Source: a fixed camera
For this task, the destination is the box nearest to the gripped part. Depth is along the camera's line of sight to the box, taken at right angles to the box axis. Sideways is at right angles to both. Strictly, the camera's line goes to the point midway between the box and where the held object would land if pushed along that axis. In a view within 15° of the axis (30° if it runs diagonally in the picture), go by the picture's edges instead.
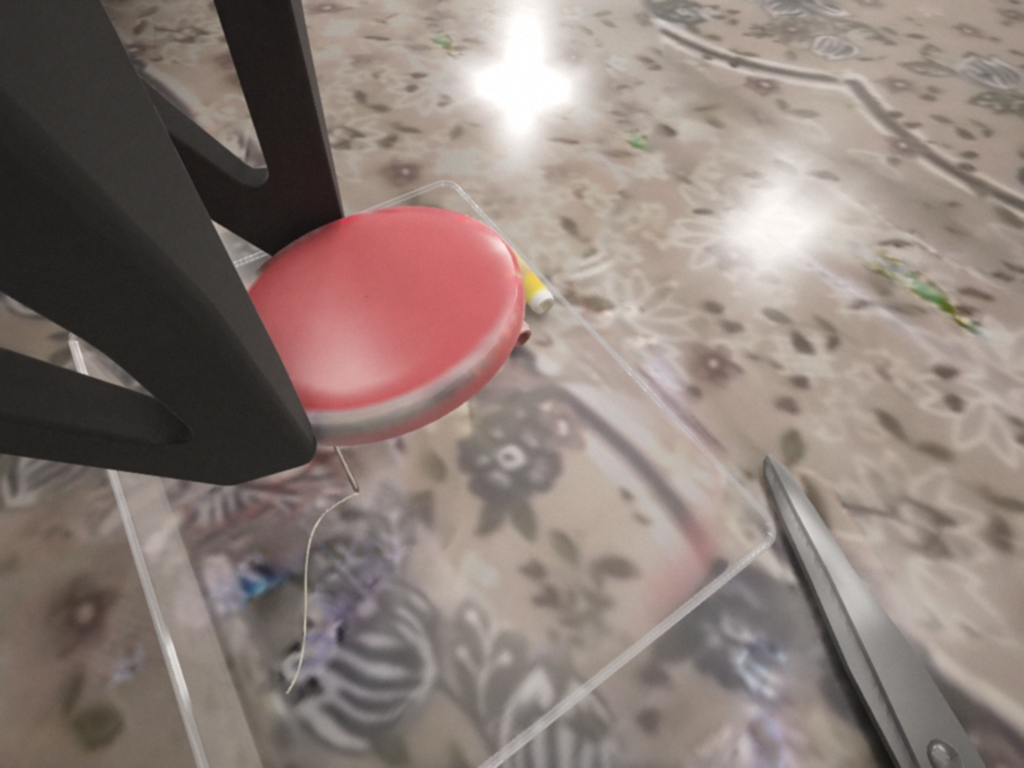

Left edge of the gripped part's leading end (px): (232, 375)
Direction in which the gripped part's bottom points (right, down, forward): [0.14, 0.61, 0.78]
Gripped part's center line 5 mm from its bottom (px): (367, 299)
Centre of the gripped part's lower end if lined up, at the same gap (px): (372, 370)
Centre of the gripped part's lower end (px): (378, 321)
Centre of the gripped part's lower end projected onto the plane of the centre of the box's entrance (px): (393, 375)
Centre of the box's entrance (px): (389, 420)
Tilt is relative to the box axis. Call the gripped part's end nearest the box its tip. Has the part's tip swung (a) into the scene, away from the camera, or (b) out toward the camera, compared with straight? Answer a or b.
b
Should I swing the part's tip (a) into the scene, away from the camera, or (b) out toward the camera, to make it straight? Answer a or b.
a
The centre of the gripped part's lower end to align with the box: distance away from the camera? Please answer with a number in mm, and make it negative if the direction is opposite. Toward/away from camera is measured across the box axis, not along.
-9.0
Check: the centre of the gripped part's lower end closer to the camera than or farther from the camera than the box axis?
Farther
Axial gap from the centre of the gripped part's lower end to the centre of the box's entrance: 15.4 mm
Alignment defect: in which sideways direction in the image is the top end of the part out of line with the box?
Left
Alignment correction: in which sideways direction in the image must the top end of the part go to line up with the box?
Right
